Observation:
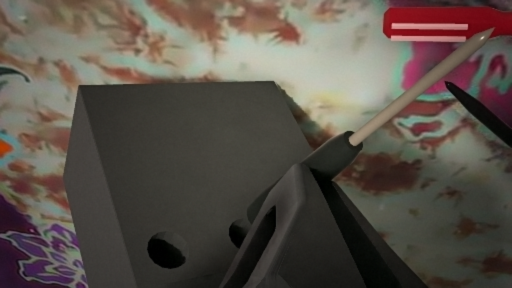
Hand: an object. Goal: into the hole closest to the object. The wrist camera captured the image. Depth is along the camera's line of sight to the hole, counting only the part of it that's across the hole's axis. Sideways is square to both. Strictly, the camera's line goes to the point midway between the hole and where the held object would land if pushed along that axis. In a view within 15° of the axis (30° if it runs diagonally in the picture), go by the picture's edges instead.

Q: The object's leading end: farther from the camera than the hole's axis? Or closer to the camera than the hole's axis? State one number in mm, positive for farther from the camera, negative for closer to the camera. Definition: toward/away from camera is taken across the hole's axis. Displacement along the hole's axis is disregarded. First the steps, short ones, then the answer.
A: Leading end at [257, 218], hole at [247, 235]
Gap along the axis ≈ 12.0 mm
Pushed straight in, it lands at [244, 238]
Its miss has a component of 4.5 px closer to the camera
Scale that way ≈ 2.44 px/mm
Offset = 4.5 / 2.44 = 1.8 mm
Answer: -1.8
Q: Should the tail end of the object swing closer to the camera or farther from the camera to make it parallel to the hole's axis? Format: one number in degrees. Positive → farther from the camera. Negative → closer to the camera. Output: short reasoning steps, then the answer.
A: If it were straight, the object would be seen about 40° from end-on
It's seen about 38° from end-on
Its tail end leans 40 - 38 = 2° closer to the camera, so its leading end points farther from the camera
Answer: 2
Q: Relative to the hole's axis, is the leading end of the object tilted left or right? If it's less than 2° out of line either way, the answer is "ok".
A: Left
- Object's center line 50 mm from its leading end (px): [355, 139]
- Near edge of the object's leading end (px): [250, 228]
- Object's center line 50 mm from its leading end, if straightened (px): [325, 108]
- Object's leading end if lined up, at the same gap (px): [260, 214]
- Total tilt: 12°
